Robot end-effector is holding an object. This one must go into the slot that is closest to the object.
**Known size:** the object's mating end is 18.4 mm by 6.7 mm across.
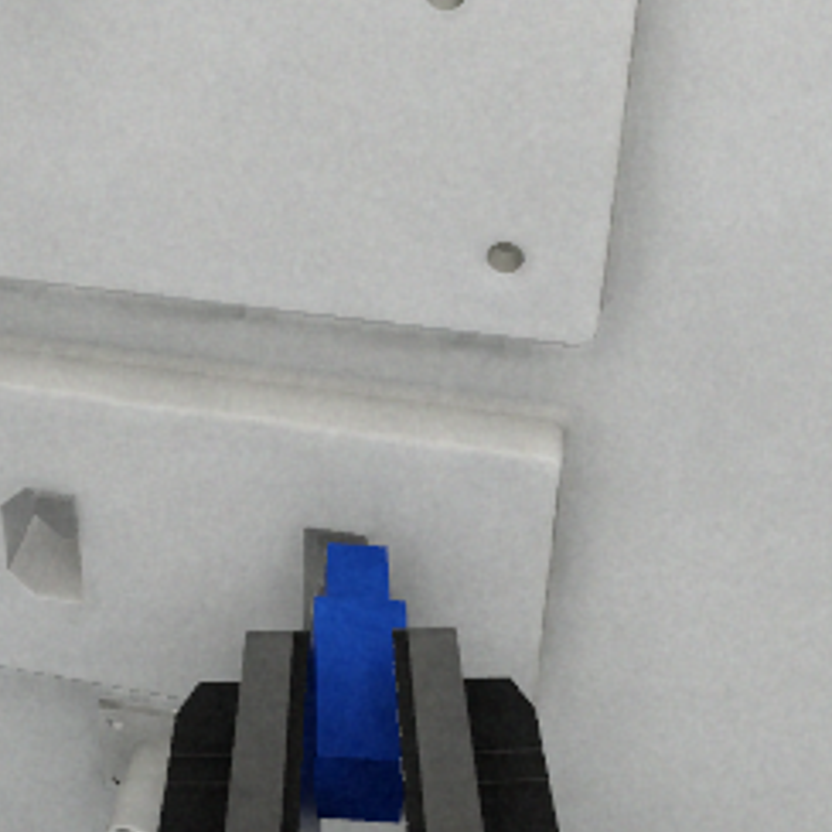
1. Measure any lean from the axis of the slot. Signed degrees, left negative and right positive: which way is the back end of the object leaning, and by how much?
+9.9°
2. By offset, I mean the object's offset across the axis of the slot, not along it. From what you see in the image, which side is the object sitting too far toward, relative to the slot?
The right
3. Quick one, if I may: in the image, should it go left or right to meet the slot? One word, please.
left
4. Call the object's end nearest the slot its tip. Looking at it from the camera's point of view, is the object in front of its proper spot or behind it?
front
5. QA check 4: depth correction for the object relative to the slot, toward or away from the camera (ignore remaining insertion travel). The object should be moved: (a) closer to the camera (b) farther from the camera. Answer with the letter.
b
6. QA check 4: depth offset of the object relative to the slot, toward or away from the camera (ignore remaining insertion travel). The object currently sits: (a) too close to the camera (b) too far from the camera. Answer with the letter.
a
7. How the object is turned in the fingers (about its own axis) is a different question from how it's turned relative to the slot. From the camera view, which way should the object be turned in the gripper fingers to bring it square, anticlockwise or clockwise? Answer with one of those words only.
anticlockwise
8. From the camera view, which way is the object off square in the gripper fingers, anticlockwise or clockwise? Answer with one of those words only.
clockwise
